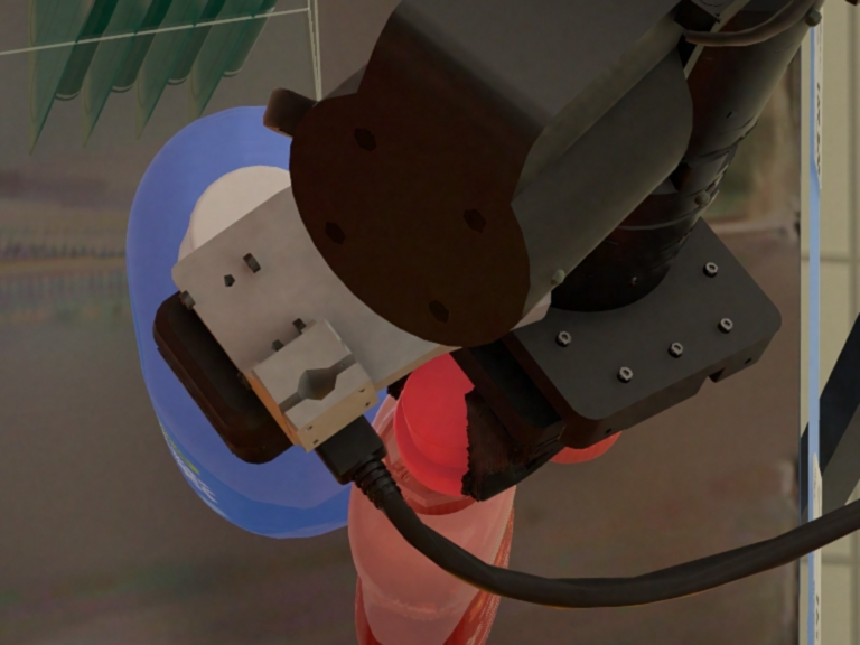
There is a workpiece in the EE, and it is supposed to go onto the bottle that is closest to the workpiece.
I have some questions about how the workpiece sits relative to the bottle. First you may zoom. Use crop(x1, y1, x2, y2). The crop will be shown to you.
crop(330, 280, 640, 590)
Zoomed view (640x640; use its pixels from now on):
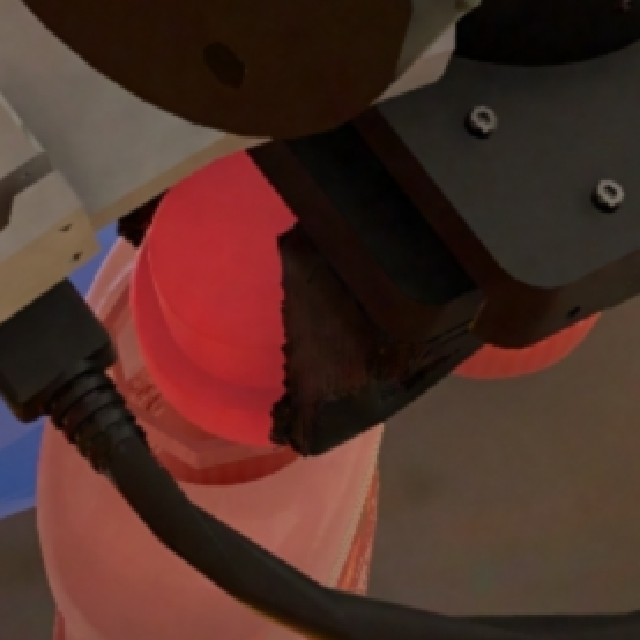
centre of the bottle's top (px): (216, 342)
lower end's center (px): (273, 314)
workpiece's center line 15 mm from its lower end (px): (264, 275)
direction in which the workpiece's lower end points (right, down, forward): [0.09, 0.38, 0.92]
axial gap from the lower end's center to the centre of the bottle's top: 4 mm
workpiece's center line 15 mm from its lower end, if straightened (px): (275, 279)
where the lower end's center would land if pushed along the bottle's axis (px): (273, 323)
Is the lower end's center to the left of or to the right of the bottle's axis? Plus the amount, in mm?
7 mm right
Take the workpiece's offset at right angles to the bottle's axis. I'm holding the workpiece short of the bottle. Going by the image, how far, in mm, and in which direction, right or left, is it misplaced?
7 mm, right
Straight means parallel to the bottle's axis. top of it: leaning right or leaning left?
left
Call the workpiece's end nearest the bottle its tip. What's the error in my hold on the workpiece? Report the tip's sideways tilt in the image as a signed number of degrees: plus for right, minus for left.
5°
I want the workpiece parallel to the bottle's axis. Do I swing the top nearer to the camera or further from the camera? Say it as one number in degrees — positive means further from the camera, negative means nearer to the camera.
-2
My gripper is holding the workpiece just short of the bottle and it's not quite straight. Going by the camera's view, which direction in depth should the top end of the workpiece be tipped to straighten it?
Toward the camera
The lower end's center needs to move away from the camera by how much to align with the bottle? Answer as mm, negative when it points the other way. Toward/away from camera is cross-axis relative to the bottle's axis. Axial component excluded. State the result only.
-3
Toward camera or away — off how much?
3 mm away from the camera.
